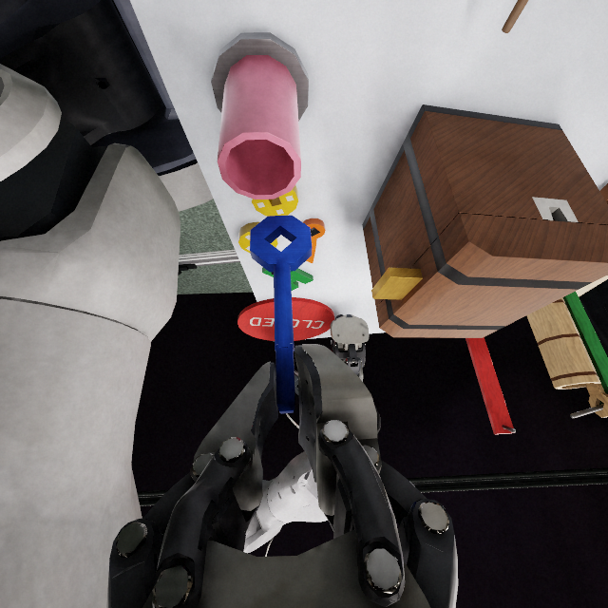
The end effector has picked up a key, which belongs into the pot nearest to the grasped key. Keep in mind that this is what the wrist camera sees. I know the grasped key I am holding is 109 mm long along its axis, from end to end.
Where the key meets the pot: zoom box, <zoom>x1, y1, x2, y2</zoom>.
<zoom>100, 50, 450, 400</zoom>
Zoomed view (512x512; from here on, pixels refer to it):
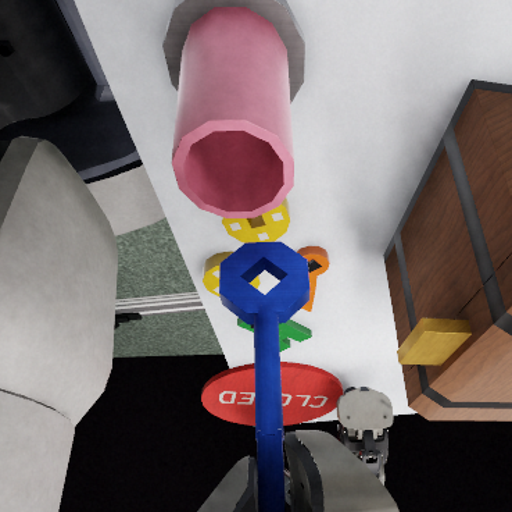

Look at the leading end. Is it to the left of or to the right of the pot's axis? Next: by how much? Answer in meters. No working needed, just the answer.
Right, 0.011 m

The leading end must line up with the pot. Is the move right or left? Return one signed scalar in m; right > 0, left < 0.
-0.011

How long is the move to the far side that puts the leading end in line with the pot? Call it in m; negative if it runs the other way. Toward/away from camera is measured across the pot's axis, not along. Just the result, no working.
-0.017

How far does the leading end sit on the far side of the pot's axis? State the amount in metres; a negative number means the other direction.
+0.017

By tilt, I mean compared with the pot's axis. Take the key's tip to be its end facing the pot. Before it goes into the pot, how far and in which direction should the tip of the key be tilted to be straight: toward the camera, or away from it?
1.9° toward the camera

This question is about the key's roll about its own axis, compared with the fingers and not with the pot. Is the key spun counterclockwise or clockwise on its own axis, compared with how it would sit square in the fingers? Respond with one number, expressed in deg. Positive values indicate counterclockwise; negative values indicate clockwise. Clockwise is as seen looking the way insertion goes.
-1.0

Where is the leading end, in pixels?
(263, 248)

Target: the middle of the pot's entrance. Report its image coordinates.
(234, 175)

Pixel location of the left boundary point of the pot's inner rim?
(183, 173)

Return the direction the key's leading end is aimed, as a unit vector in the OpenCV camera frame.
[-0.06, -0.88, 0.46]

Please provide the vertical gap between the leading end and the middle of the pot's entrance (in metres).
0.021 m

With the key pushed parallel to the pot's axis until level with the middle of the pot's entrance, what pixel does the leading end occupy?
(262, 209)

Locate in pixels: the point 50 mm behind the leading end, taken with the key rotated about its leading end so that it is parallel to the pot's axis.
(266, 358)
